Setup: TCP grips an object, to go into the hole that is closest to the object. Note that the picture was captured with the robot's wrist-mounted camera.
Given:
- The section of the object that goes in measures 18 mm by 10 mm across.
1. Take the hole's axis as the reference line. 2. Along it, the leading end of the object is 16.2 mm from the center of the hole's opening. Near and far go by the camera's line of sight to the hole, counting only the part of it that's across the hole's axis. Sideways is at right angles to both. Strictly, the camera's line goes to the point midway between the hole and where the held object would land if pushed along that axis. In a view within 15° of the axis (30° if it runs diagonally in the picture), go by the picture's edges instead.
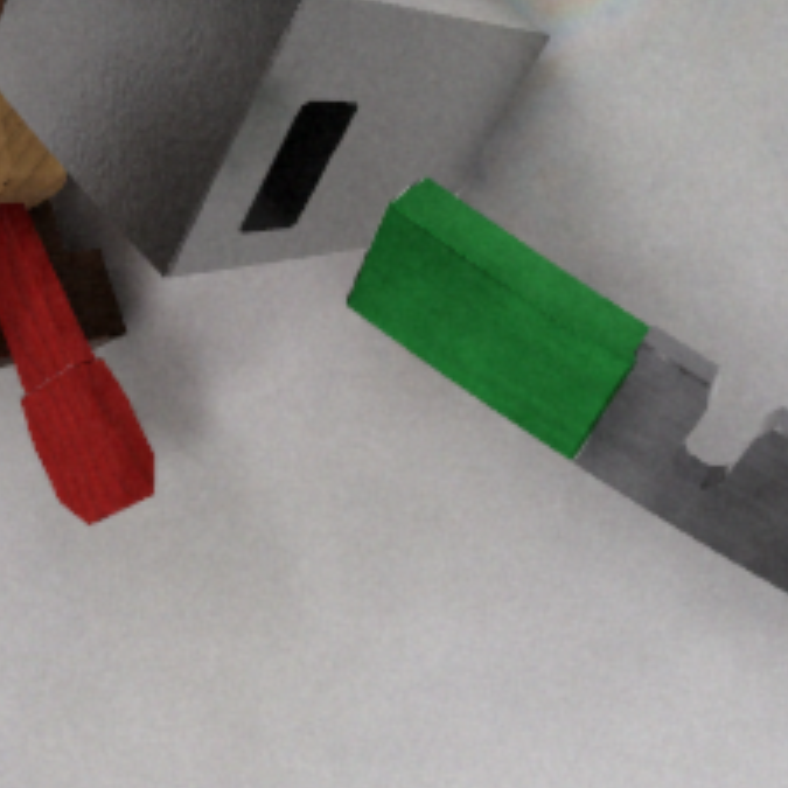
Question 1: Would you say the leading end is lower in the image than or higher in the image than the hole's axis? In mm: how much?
0.2 mm higher
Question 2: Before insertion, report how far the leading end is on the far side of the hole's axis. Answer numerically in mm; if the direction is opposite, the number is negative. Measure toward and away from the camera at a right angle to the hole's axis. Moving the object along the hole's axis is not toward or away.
-0.4
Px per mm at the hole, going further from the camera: 3.7
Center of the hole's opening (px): [298, 167]
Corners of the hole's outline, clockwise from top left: [304, 99], [361, 102], [294, 227], [236, 234]
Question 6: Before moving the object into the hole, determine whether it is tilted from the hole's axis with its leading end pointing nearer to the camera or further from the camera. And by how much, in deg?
9° nearer
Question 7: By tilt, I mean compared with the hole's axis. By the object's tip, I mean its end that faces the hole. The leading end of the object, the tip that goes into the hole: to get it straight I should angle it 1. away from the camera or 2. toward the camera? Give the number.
1
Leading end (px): [383, 239]
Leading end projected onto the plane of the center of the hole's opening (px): [298, 165]
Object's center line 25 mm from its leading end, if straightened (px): [532, 363]
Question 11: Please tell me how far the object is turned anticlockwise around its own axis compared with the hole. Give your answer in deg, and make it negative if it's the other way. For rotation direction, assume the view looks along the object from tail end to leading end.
15
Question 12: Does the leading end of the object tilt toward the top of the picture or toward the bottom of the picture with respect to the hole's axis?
Down
